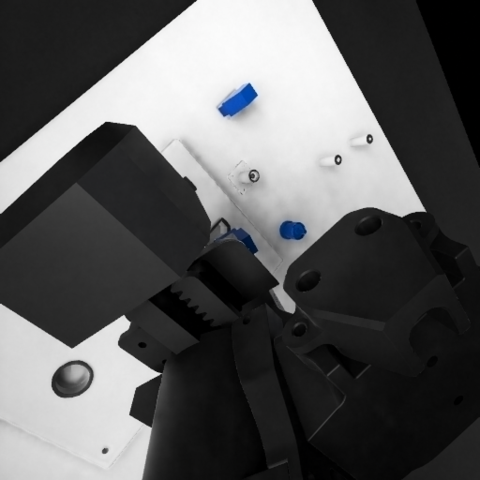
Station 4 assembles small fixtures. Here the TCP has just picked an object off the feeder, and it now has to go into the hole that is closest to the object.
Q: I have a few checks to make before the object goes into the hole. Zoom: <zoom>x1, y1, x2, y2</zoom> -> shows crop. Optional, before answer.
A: <zoom>180, 200, 280, 300</zoom>
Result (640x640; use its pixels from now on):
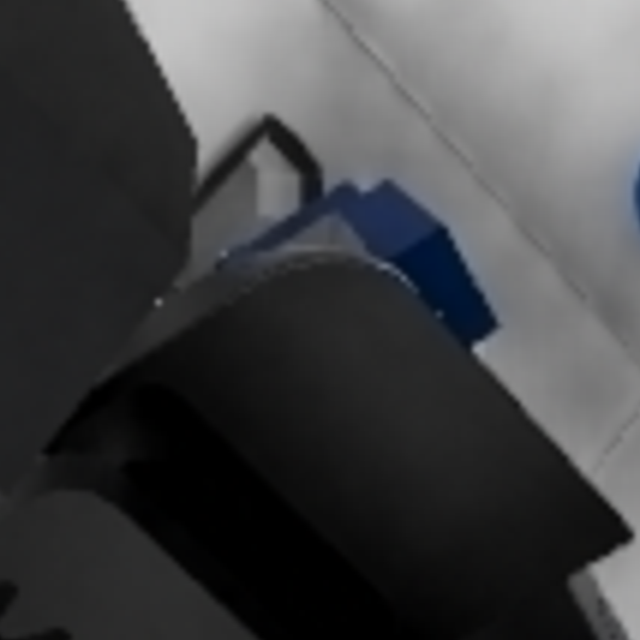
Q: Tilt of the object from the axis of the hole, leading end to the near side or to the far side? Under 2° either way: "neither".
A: Far side
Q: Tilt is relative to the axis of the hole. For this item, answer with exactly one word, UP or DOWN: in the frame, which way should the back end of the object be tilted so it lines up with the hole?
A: UP
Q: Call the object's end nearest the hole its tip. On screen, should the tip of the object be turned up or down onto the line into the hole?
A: down
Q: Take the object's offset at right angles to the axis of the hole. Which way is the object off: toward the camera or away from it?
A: Away from the camera, 4.0 mm.
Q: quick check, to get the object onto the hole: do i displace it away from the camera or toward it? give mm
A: toward the camera, 4.0 mm
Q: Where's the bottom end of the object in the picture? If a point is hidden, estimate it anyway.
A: [298, 253]
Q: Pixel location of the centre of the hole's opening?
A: [241, 230]
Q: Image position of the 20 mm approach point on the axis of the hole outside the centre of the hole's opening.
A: [330, 246]
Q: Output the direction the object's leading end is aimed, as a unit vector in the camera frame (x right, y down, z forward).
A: [-0.33, -0.30, 0.90]
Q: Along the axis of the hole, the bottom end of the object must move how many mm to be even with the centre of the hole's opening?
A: 6.1 mm
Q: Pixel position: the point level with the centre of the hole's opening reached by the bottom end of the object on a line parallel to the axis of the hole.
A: [272, 248]
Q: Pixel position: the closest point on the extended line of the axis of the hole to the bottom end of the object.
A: [266, 235]
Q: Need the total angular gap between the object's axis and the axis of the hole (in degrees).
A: 16°
